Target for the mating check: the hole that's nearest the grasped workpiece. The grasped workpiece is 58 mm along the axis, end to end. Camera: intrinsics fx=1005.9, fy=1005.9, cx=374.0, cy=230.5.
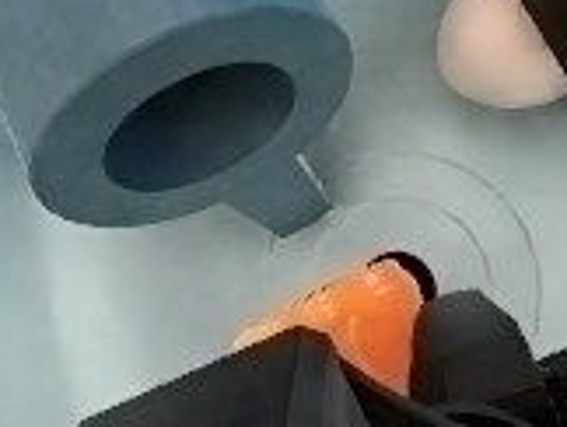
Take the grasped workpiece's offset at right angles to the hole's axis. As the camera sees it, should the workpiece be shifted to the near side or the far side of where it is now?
the near side
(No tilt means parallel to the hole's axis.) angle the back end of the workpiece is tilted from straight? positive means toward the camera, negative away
-16°
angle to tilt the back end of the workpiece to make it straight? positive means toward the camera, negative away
+16°
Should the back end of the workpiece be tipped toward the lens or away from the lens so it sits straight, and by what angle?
Toward the lens, 16°
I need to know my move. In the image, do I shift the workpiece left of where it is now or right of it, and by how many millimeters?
Left of it, 3.4 mm
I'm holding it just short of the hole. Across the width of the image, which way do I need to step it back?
To the left.
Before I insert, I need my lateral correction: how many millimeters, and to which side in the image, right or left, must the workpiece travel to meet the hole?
3.4 mm, left
